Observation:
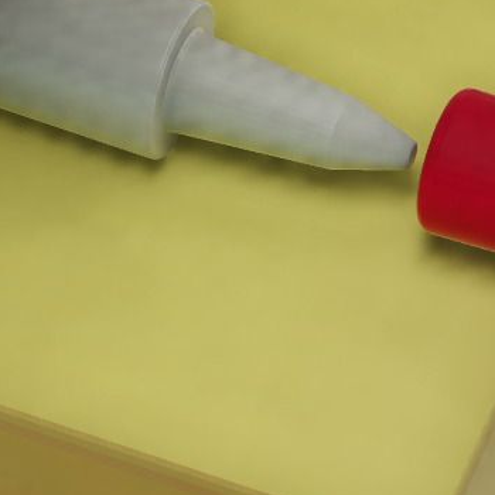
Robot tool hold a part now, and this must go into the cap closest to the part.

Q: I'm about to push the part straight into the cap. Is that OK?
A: Yes. It's lined up and straight, so slide it straight in.
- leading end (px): [413, 156]
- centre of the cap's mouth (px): [439, 157]
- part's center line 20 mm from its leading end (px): [235, 98]
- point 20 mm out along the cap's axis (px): [259, 102]
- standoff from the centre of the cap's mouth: 3 mm
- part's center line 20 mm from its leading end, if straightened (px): [234, 102]
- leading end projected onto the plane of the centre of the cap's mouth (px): [440, 164]
